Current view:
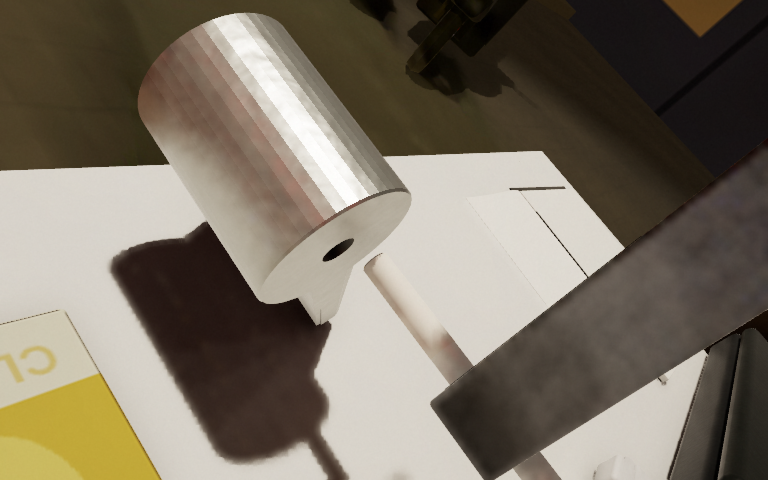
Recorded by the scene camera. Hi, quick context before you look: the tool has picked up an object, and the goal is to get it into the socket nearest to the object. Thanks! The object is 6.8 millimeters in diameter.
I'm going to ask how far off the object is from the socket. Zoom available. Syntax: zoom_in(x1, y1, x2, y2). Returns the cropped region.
zoom_in(290, 210, 450, 370)
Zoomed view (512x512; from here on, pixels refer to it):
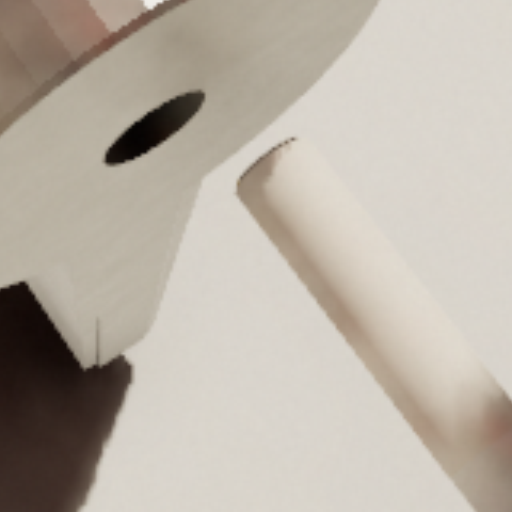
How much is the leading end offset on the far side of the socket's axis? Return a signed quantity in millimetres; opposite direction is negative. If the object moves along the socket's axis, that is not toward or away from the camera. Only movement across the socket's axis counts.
5.5
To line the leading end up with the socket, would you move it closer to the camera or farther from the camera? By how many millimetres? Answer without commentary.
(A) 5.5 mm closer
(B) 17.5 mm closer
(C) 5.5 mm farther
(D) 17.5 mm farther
A
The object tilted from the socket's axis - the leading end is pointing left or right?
Left
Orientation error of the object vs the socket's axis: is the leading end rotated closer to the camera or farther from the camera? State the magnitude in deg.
1.6° farther
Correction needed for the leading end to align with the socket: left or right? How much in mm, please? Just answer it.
5.3 mm left
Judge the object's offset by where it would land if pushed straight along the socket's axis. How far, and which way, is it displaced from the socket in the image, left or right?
5.3 mm right
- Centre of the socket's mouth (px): (155,128)
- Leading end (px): (269,162)
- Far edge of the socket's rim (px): (165,140)
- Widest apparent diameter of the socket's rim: 122 px
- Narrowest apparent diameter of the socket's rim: 33 px
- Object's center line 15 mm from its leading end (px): (392,323)
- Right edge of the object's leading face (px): (306,135)
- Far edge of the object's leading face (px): (275,172)
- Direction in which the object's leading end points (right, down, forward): [-0.59, -0.76, 0.27]
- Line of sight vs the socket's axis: 74.3°
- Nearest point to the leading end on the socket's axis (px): (199,191)
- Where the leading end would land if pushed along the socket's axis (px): (225,102)
